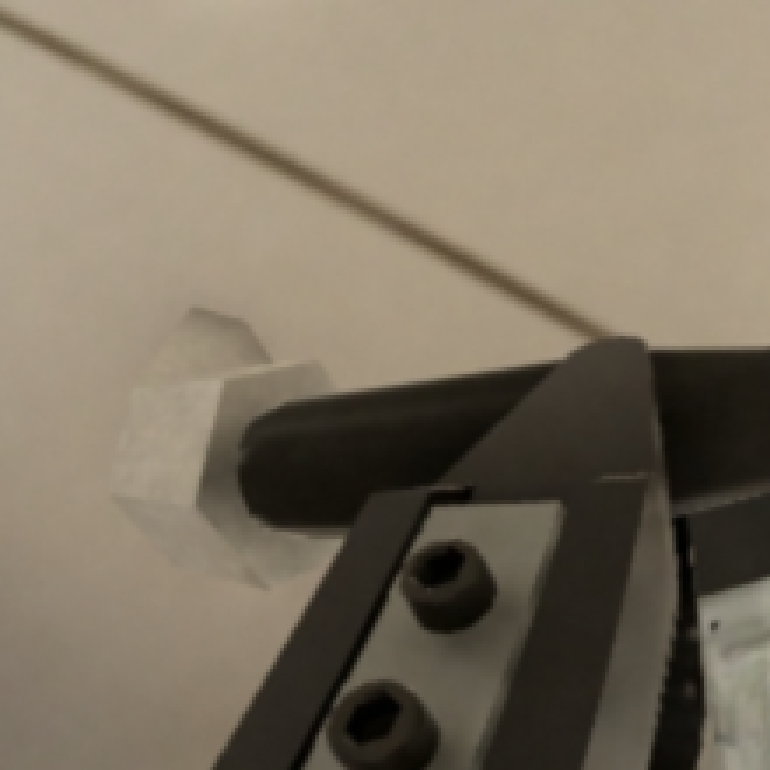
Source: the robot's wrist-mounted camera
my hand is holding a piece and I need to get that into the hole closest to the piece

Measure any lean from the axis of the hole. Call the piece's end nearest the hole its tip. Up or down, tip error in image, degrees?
Down 5°
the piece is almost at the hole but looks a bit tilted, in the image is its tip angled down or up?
its tip is angled down.
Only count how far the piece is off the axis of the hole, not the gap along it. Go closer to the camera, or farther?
Farther.
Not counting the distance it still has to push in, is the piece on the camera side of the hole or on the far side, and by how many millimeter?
On the camera side, 9.0 mm.
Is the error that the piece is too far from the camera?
No
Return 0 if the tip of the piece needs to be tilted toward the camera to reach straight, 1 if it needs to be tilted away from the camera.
1
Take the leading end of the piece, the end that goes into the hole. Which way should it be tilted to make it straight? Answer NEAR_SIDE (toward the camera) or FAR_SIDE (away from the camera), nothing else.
FAR_SIDE
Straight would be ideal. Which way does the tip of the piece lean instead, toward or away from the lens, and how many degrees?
Toward the lens, 14°
